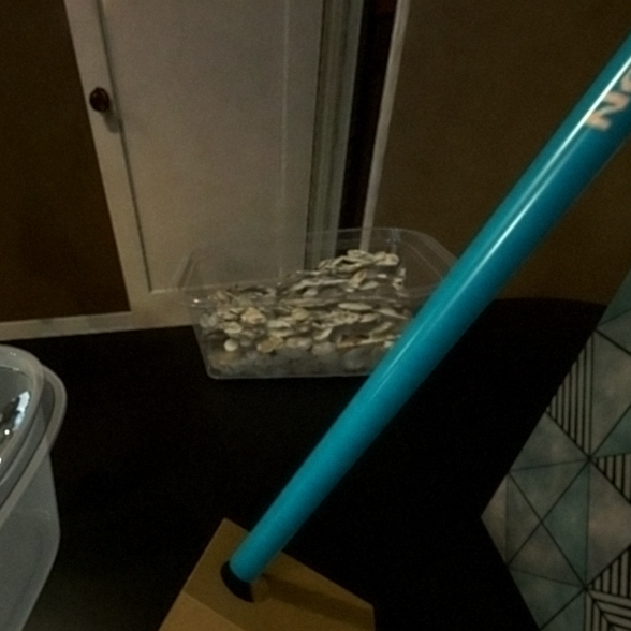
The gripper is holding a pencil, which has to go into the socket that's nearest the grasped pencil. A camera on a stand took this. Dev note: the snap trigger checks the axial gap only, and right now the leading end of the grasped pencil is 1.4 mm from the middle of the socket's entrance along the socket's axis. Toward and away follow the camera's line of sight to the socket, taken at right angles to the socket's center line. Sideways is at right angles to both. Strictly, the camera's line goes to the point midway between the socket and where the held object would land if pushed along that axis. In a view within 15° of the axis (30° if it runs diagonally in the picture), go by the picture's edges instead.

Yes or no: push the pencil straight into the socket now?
No. Swing the pencil's back end 4° left, pivoting on its leading end. Then push it straight in.
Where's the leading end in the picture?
(241, 570)
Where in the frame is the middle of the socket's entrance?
(244, 580)
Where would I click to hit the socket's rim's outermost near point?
(235, 595)
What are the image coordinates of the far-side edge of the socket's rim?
(253, 567)
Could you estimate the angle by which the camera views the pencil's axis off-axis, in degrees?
53
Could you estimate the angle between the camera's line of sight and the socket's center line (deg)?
52
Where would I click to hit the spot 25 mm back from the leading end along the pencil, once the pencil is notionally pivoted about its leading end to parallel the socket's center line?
(295, 487)
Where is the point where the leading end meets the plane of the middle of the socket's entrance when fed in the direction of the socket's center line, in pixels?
(239, 574)
